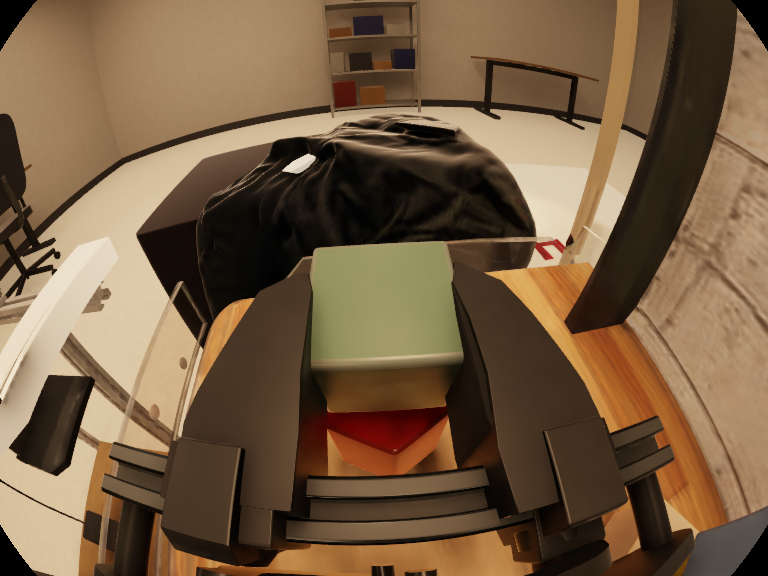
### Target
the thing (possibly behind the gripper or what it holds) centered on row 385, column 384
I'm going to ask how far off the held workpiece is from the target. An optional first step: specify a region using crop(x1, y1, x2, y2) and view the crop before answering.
crop(160, 216, 520, 576)
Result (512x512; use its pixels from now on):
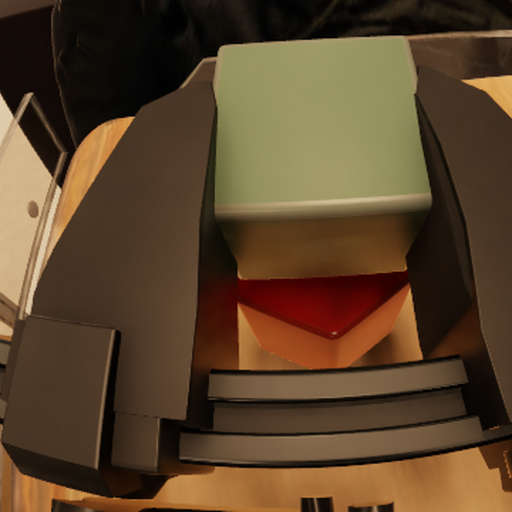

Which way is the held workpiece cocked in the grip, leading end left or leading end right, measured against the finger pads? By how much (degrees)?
2° right

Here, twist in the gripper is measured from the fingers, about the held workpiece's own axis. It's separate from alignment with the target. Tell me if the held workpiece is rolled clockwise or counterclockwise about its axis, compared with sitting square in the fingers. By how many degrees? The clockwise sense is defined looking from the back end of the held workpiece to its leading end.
0°

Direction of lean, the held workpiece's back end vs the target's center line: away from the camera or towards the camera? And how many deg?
9° towards

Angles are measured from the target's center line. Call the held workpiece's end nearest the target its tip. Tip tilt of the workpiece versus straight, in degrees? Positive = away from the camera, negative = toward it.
+9°
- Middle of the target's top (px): (319, 241)
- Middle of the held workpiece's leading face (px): (319, 203)
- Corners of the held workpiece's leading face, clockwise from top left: (243, 142), (388, 134), (409, 272), (237, 281)
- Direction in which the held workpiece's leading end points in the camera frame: [0.03, 0.62, 0.78]
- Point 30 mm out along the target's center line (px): (312, 146)
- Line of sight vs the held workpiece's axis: 25°
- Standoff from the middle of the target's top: 0.0136 m
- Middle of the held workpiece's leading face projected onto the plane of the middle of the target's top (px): (321, 240)
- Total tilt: 9°
